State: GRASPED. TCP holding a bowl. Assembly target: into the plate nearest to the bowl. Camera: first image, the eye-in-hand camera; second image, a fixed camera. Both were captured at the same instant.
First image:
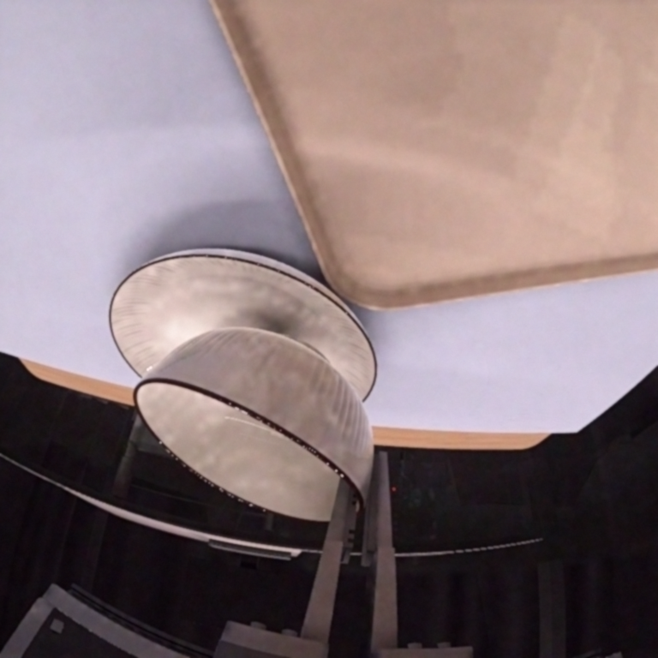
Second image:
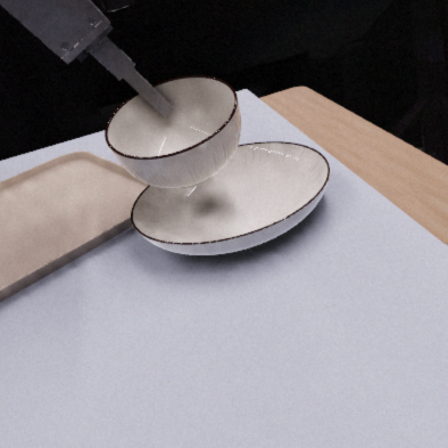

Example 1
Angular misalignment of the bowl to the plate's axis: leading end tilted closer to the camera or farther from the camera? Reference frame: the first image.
Farther

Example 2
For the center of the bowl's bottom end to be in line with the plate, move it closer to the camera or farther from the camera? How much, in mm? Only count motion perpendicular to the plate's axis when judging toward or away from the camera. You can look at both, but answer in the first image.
Farther, 30.2 mm

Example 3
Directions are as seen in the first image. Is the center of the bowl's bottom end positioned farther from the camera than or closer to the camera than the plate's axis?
Closer

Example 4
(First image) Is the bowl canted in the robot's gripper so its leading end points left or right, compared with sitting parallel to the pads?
Right

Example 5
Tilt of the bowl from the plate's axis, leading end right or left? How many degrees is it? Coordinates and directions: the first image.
Right, 16.1°

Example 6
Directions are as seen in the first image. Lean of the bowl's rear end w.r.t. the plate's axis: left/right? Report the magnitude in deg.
Left, 16.1°

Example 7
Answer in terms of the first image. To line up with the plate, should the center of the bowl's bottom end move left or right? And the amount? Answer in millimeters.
Left, 33.4 mm

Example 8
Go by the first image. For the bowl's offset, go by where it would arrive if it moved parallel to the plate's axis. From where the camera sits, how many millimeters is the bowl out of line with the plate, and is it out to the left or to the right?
33.4 mm, to the right

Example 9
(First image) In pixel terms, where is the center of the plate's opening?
[234, 370]

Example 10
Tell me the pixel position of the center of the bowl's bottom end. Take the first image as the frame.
[292, 370]

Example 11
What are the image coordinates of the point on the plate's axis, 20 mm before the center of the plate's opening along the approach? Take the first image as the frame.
[227, 396]

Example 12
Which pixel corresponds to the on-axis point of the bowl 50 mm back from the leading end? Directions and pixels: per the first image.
[251, 444]

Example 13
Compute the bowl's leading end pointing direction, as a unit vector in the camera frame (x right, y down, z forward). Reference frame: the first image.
[0.32, -0.63, 0.71]

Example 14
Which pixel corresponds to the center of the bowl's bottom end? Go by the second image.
[193, 168]

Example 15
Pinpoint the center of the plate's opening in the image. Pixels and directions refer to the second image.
[230, 184]

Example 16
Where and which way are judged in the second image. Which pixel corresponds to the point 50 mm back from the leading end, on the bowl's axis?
[176, 126]

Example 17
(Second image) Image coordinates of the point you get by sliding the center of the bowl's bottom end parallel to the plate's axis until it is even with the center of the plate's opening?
[196, 177]

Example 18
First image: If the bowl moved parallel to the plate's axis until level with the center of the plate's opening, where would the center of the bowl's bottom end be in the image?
[294, 356]

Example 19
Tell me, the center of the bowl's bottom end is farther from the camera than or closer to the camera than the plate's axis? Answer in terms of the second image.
Farther

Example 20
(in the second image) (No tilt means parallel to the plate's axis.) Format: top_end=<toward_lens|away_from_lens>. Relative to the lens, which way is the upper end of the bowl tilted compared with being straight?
top_end=toward_lens
